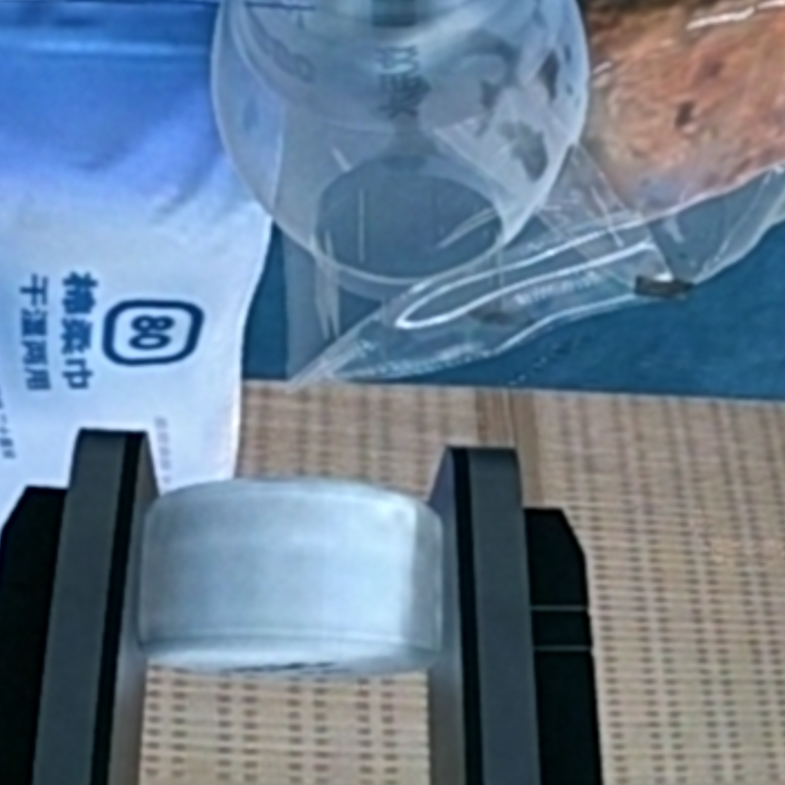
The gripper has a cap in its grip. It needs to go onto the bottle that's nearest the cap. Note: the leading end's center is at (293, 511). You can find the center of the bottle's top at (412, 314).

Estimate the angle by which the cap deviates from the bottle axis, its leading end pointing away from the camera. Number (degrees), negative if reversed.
-15
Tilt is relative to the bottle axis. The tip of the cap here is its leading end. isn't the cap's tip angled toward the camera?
yes
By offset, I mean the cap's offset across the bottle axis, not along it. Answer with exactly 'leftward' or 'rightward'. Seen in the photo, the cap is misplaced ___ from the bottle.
leftward
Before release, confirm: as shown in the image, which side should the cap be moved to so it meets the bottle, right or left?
Right
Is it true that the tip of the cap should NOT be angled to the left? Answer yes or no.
no
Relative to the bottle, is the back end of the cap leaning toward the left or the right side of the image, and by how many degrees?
Toward the left side, 2 degrees
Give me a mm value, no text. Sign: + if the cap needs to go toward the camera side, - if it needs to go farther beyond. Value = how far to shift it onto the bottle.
-10.2
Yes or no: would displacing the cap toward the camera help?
No
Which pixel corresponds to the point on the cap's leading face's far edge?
(302, 541)
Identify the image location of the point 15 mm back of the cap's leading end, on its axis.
(289, 656)
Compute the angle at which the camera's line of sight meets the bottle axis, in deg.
52°
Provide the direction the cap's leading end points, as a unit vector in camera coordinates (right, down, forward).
[0.01, -0.96, 0.27]
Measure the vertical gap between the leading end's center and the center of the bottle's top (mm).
33.5 mm
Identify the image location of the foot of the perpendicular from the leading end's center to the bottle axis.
(424, 552)
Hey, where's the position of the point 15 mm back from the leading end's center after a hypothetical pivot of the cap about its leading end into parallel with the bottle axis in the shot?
(291, 647)
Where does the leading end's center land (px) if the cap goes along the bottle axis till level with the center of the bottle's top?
(298, 263)
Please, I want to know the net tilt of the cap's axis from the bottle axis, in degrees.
15°
